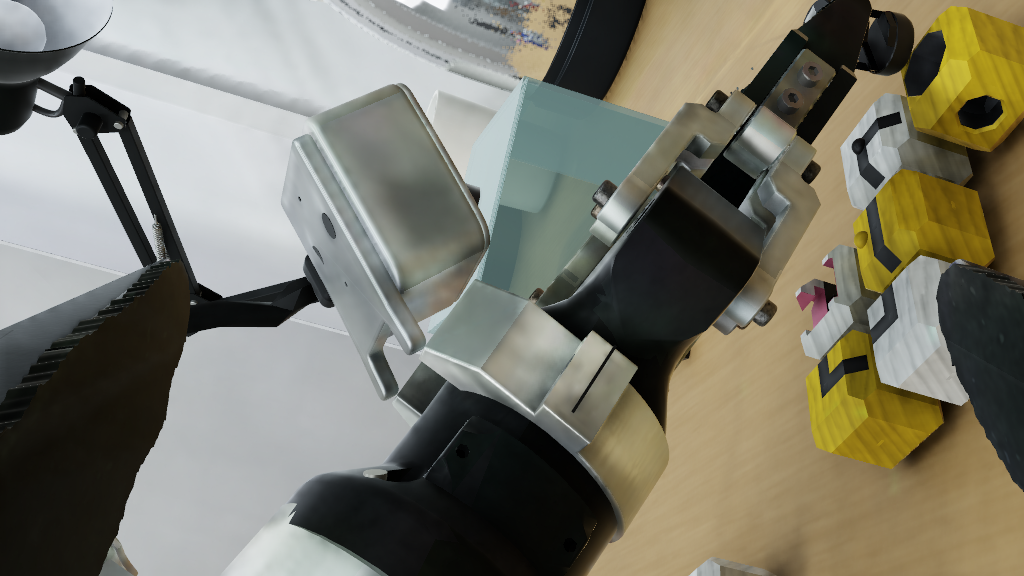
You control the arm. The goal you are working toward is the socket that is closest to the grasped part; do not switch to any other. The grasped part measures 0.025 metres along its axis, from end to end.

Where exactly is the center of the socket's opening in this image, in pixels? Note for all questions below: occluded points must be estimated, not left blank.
x=924, y=63

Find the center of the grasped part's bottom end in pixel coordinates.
x=899, y=46

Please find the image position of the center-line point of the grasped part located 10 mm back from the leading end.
x=866, y=39

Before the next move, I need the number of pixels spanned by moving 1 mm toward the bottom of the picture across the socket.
3.9

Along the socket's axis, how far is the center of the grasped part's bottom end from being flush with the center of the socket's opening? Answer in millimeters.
5.7 mm

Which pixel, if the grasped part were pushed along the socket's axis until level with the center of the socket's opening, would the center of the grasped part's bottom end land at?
x=917, y=52

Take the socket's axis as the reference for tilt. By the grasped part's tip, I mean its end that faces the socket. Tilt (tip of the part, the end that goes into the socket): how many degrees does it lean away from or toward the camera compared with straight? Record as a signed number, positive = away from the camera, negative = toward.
4.8°

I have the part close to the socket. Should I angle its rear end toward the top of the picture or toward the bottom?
Top

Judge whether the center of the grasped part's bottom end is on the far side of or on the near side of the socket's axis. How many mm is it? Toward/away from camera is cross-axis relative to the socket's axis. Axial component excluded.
far side, 6.1 mm

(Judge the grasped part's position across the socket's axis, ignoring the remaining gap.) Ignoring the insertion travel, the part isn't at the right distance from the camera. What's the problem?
It's too far from the camera.
